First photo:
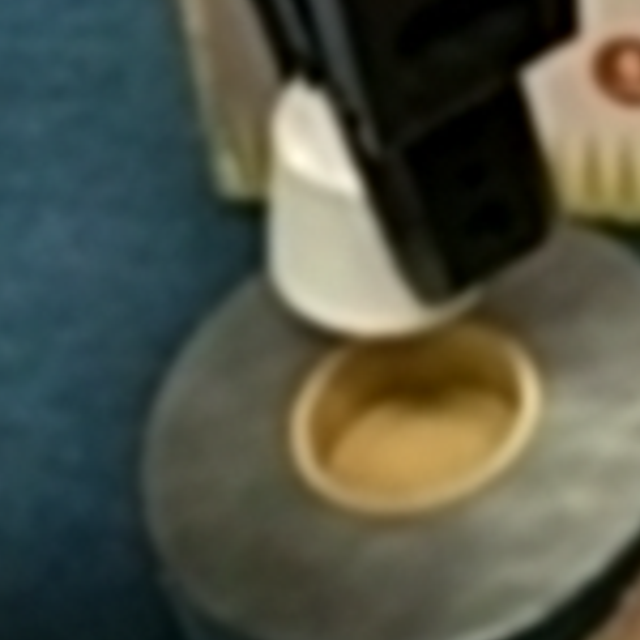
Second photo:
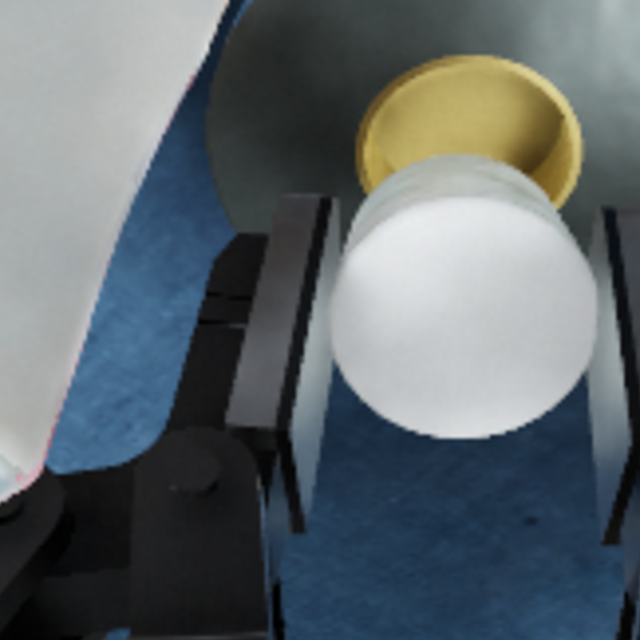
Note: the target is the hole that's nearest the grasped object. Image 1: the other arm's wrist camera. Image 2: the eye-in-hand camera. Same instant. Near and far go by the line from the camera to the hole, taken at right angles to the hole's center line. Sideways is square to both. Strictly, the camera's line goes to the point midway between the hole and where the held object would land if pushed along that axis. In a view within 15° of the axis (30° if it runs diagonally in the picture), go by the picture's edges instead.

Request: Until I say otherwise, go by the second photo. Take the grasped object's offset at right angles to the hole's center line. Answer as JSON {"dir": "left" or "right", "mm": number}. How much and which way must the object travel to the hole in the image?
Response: {"dir": "right", "mm": 2}
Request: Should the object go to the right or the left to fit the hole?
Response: It should go to the right.
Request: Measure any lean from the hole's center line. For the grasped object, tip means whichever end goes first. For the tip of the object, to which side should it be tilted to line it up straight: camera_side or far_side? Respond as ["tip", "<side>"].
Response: ["tip", "camera_side"]
